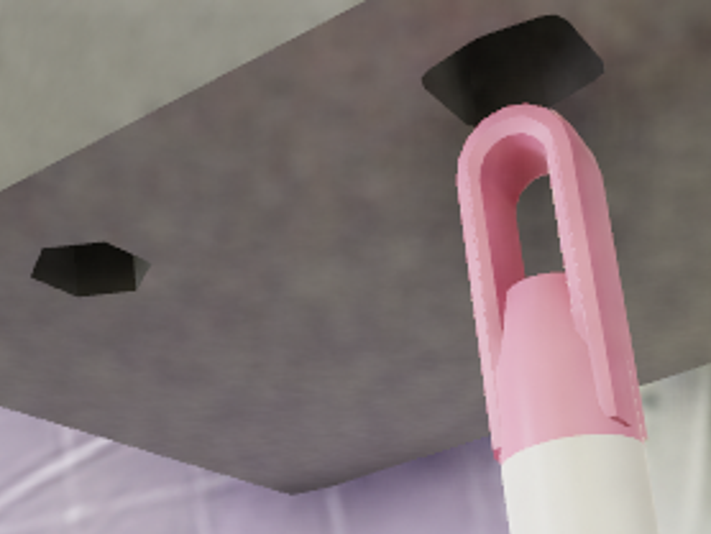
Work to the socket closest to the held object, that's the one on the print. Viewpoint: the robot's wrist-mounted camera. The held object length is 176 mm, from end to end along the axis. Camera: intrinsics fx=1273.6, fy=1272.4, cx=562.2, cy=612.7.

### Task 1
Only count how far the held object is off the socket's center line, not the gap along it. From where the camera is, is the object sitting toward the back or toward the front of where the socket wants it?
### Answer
back
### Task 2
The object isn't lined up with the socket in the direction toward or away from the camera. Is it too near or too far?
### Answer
Too far
